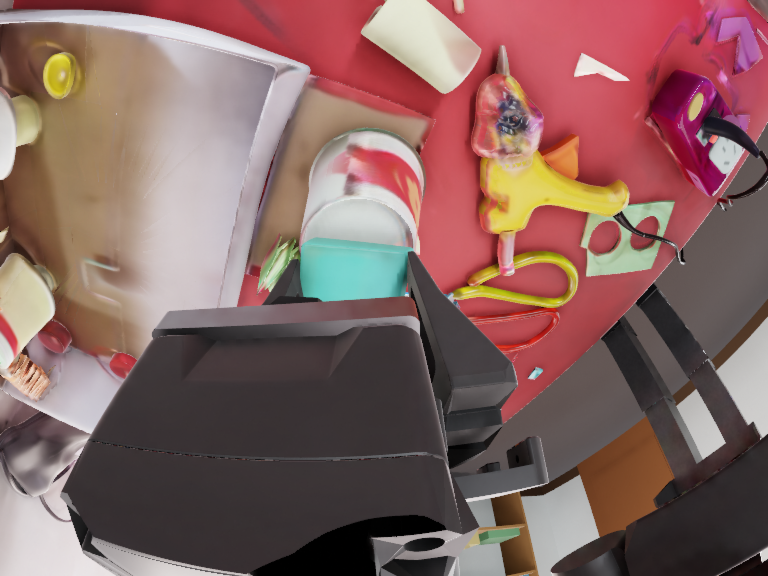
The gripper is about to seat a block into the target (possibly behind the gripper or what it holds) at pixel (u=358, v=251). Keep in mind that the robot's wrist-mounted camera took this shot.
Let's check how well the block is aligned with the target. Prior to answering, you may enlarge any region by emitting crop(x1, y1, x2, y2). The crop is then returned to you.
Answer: crop(270, 140, 490, 360)
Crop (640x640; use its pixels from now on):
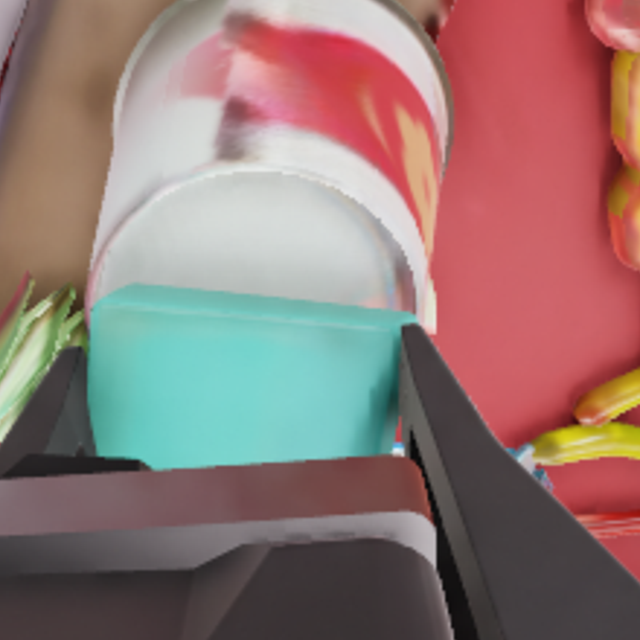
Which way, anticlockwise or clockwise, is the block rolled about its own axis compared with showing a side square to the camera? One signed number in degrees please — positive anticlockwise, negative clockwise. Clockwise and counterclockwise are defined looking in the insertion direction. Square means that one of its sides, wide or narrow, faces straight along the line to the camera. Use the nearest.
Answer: -4.6
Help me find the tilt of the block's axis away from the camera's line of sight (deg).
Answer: 30.9°
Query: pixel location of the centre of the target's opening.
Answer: [256, 323]
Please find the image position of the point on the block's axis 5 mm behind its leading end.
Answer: [254, 425]
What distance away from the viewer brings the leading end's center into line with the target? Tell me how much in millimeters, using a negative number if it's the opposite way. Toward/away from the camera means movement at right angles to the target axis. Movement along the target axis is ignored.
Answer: -14.4
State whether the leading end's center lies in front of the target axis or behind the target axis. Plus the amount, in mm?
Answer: behind, 14.4 mm
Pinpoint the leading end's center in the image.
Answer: [255, 408]
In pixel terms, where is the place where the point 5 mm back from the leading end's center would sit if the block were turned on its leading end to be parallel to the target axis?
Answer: [255, 428]
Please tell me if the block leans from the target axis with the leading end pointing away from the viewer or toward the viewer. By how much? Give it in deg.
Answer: away, 7.1°
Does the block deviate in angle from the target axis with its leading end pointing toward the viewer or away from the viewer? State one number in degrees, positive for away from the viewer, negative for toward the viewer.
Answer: 7.1
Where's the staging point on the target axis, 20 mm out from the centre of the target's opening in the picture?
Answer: [256, 402]
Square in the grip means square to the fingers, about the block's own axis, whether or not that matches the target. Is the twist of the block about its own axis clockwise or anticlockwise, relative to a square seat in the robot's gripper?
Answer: clockwise
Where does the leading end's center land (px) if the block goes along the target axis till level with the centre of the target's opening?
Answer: [255, 398]
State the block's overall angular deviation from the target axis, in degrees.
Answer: 7.2°
